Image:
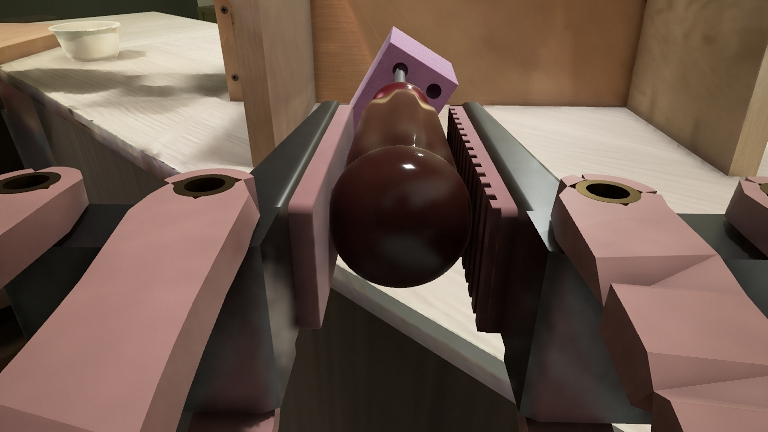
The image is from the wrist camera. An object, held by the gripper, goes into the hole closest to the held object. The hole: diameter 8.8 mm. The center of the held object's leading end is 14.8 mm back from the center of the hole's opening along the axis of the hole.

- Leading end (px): [399, 73]
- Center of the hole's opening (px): [400, 70]
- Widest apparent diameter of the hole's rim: 16 px
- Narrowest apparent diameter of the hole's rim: 16 px
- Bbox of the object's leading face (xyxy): [393, 67, 405, 79]
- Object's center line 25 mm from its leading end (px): [399, 80]
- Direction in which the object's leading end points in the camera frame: [0.03, -0.41, 0.91]
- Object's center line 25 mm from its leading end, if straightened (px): [398, 85]
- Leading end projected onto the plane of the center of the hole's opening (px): [399, 67]
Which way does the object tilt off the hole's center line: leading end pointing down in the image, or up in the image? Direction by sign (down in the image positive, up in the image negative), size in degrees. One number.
6
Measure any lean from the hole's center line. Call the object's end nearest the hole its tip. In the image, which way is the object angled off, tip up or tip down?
Tip down
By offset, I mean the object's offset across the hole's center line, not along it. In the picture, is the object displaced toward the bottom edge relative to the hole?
No
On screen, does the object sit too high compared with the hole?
Yes
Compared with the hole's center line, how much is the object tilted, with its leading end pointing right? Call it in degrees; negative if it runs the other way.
-1
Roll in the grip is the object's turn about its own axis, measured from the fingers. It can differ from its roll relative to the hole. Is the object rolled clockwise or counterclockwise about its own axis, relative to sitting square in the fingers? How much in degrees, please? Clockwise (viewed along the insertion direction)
22 degrees clockwise
